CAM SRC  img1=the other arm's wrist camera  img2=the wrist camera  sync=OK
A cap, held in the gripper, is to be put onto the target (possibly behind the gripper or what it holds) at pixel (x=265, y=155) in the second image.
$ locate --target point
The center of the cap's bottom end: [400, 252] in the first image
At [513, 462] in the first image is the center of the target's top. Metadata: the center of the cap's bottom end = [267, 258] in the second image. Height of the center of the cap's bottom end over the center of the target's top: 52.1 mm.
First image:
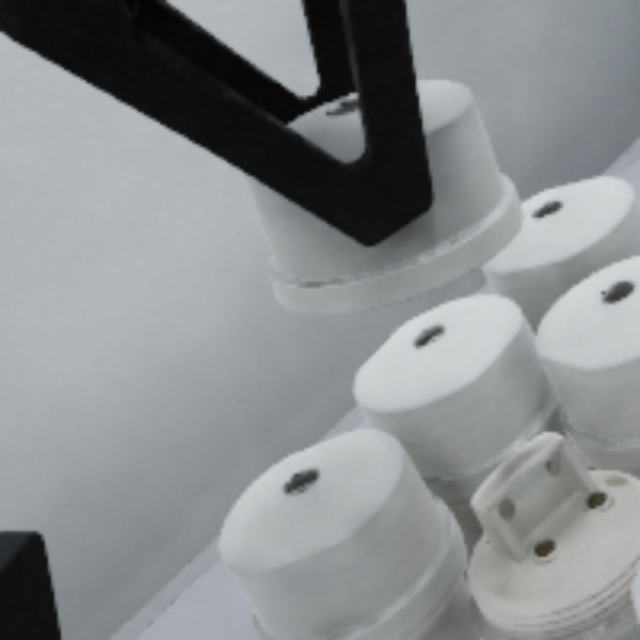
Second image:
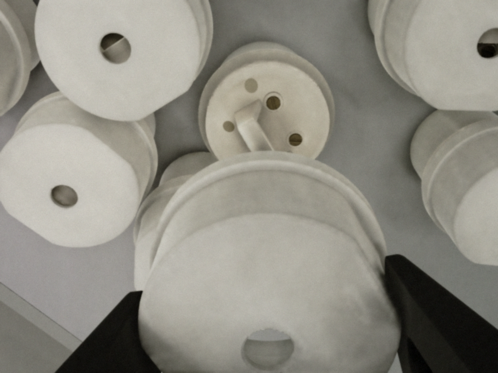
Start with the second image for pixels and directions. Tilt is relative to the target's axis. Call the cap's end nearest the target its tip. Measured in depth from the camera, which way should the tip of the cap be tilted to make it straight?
Toward the camera

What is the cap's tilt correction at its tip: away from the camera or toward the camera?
The tip needs 8° toward the camera.

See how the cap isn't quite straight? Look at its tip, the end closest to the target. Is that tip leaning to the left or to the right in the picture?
Right

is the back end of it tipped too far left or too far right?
left
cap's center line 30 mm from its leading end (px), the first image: [351, 112]
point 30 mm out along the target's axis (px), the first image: [451, 346]
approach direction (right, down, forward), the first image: [0.41, 0.85, 0.34]
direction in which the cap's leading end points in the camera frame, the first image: [0.29, 0.91, 0.29]
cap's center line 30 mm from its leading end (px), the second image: [268, 347]
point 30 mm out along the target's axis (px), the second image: [270, 205]
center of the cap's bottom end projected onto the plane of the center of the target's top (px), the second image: [258, 156]
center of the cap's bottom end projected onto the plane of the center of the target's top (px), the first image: [510, 458]

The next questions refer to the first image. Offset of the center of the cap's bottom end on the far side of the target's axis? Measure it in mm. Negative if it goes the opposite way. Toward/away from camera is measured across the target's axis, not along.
2

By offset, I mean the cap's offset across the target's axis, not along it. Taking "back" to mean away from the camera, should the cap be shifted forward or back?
forward
